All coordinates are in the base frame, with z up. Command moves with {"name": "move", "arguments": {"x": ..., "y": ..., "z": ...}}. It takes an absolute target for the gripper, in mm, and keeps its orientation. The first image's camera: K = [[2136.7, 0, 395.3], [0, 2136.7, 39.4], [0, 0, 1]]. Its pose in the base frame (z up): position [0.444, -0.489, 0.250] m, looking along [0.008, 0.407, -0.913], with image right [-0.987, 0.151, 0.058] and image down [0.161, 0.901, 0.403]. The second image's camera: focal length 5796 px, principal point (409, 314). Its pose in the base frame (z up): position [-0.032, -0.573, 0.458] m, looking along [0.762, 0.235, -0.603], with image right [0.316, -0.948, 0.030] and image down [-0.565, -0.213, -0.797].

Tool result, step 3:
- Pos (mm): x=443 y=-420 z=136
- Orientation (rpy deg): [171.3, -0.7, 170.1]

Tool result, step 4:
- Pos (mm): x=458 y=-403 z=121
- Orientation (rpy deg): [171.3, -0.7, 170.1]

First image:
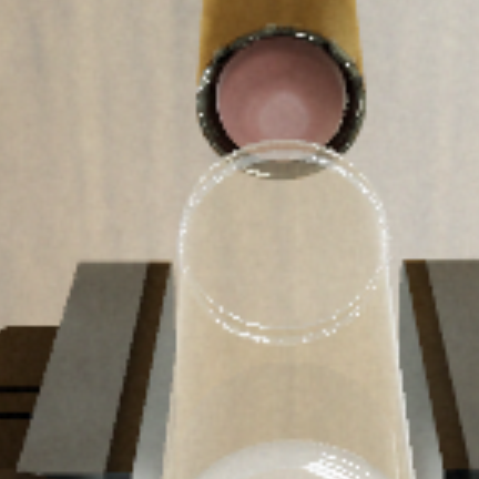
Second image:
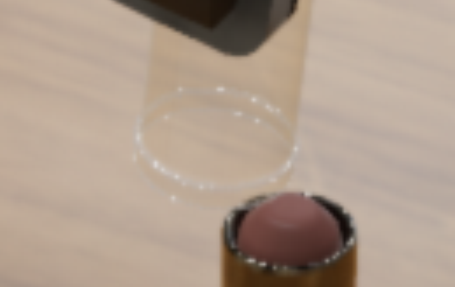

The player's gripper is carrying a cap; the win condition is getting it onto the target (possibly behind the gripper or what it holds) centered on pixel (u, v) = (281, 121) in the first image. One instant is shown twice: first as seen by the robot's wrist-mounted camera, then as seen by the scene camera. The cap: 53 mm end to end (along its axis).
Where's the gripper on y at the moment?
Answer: -403 mm
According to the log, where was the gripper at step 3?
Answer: x=443 y=-420 z=136
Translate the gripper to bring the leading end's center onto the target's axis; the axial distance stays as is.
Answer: {"name": "move", "arguments": {"x": 457, "y": -412, "z": 121}}
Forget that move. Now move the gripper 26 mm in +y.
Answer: {"name": "move", "arguments": {"x": 458, "y": -377, "z": 121}}
